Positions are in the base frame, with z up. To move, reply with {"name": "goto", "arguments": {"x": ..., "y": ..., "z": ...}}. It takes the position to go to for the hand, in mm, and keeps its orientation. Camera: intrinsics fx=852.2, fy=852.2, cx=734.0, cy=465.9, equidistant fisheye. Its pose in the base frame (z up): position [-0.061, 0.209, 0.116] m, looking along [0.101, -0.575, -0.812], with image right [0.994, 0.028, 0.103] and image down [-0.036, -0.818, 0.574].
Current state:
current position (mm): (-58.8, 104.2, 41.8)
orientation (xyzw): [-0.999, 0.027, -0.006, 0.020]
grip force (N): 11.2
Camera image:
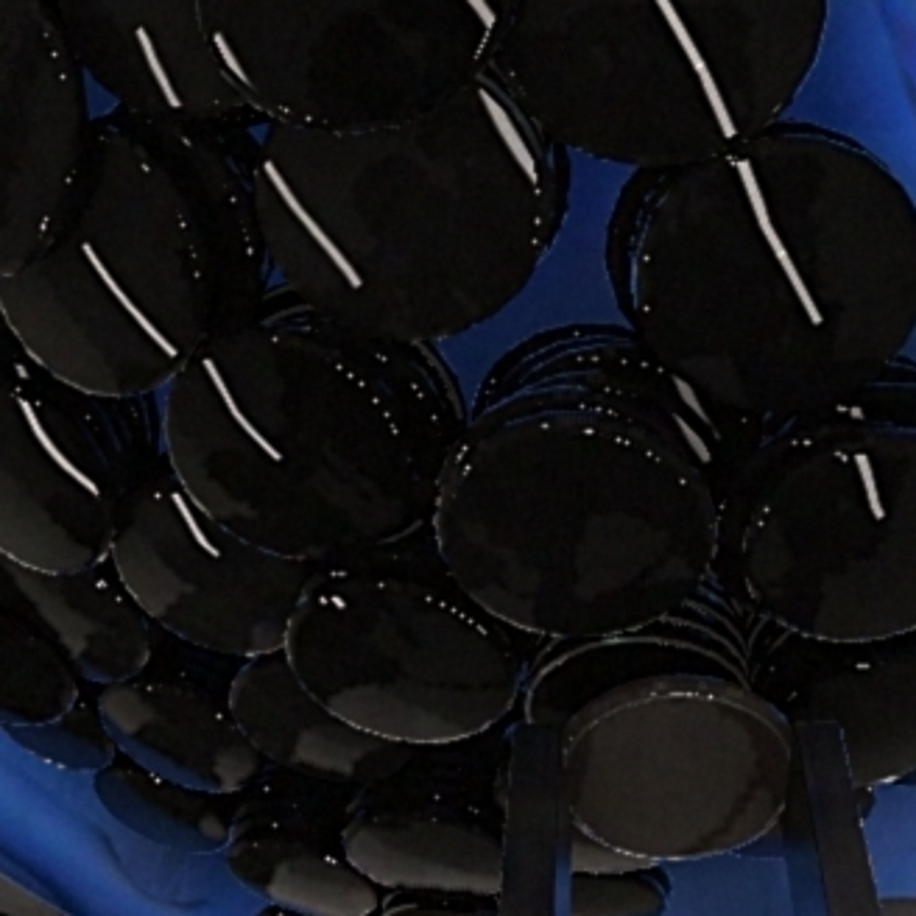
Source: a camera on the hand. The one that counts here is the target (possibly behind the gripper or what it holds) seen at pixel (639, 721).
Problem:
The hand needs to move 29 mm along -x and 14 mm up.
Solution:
{"name": "goto", "arguments": {"x": -87.8, "y": 104.2, "z": 55.8}}
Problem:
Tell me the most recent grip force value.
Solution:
11.2 N
